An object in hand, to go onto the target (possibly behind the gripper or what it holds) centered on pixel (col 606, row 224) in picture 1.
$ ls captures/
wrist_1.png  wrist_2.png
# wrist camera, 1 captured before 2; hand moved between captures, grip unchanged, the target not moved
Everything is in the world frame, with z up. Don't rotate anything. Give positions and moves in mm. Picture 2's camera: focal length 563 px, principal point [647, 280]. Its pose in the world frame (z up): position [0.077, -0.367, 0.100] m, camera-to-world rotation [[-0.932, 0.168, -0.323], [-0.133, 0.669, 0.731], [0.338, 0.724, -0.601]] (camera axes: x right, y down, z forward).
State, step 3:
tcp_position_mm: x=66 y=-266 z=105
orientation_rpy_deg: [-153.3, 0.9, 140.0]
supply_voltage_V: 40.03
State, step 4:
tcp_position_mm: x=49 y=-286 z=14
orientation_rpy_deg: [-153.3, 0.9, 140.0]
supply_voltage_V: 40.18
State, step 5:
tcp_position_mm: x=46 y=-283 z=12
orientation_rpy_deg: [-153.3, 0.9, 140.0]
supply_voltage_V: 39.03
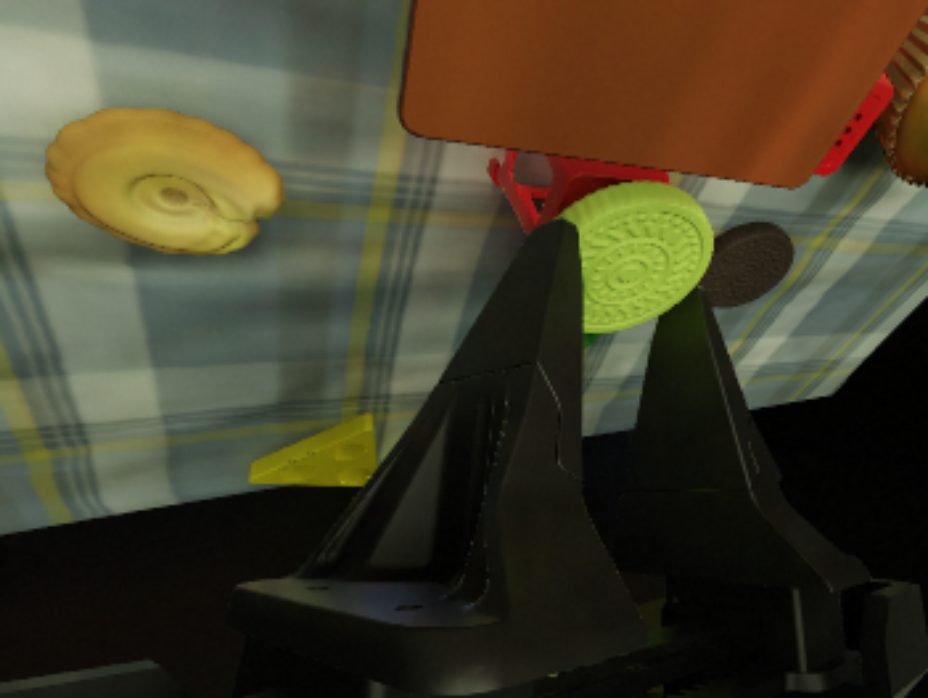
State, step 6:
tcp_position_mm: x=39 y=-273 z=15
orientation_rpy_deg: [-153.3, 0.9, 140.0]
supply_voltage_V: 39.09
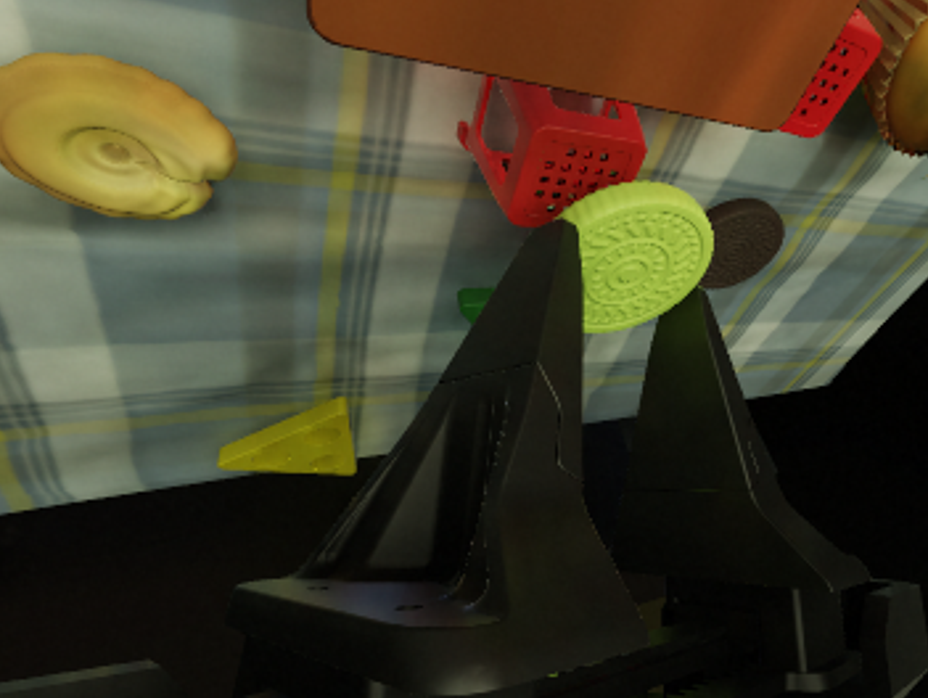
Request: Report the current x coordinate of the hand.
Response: 39 mm

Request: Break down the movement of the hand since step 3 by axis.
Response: x=-27 y=-7 z=-90
